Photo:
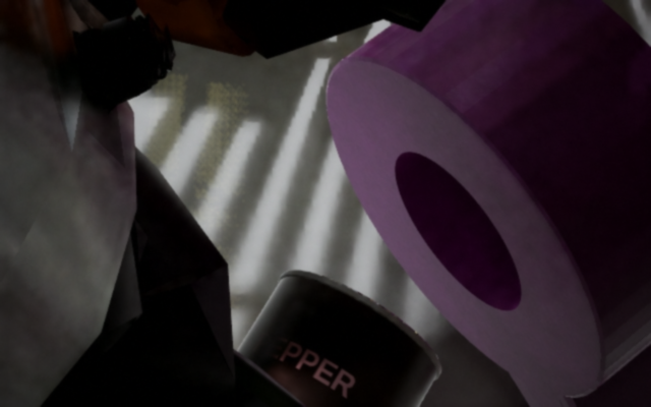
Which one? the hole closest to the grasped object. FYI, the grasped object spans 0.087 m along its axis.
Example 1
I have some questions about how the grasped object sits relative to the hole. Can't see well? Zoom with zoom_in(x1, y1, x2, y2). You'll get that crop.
zoom_in(200, 37, 570, 407)
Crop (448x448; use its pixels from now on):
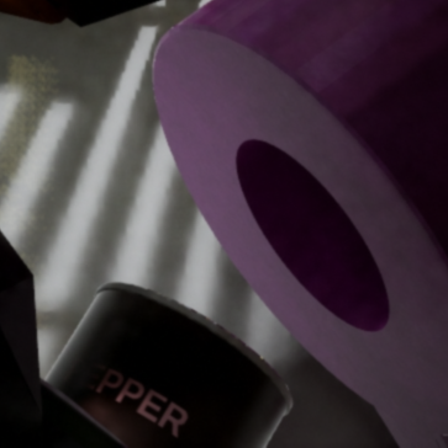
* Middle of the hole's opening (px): (311, 236)
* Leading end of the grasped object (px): (195, 347)
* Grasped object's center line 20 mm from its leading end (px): (142, 434)
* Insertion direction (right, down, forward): [0.77, -0.56, 0.31]
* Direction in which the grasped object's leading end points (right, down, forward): [0.50, -0.80, 0.32]
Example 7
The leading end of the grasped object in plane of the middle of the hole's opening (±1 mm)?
No
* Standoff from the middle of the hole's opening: 28 mm
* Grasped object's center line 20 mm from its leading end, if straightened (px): (114, 409)
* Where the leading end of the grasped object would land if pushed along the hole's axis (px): (305, 262)
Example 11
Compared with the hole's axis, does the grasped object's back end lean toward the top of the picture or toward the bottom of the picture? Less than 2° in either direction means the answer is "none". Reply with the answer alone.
Down
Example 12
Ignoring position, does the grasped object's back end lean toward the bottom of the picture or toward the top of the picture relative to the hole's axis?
Down
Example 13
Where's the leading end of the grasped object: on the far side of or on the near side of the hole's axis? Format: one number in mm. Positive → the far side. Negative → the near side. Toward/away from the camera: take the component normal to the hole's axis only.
11
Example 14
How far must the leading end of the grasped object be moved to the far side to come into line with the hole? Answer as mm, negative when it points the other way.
-11
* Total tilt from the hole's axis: 20°
